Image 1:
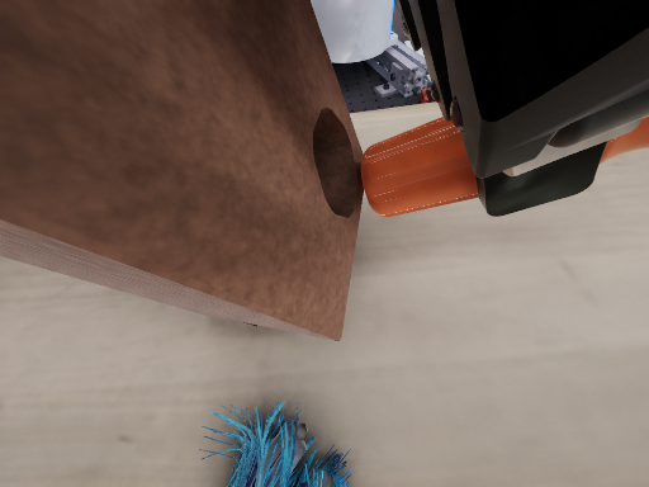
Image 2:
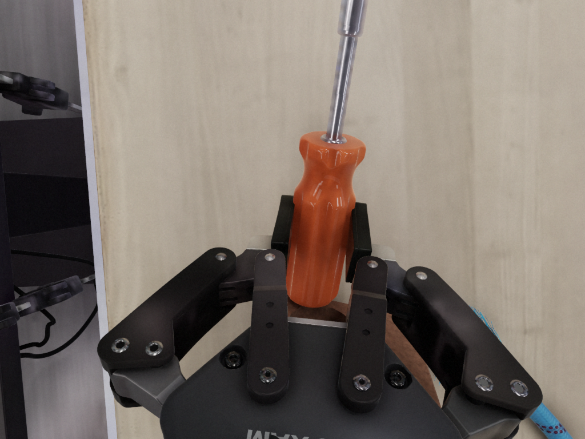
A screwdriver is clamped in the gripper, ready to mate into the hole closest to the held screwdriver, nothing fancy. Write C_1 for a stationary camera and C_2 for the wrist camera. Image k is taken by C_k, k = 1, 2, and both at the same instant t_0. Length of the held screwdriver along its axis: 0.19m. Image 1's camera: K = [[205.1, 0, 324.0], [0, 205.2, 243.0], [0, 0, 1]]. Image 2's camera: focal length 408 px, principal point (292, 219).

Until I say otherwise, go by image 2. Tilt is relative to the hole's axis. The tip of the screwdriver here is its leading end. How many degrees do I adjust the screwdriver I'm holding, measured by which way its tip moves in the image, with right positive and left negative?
-5.6°
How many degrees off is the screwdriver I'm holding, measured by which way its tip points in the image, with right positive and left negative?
5.6°
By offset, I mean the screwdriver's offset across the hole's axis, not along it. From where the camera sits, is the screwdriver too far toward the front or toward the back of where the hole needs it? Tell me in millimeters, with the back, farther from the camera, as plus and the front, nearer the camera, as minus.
+17.3 mm
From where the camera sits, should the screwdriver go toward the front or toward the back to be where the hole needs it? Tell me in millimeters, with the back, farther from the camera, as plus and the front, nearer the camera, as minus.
-17.3 mm
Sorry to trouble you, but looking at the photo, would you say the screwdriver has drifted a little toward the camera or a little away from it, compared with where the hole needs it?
away
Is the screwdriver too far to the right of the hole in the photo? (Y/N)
N
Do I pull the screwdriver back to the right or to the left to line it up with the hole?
right
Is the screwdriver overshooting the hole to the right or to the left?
left
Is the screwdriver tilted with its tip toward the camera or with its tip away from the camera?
It's tilted 4.6° with its tip away from the camera.
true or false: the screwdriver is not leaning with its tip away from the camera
false
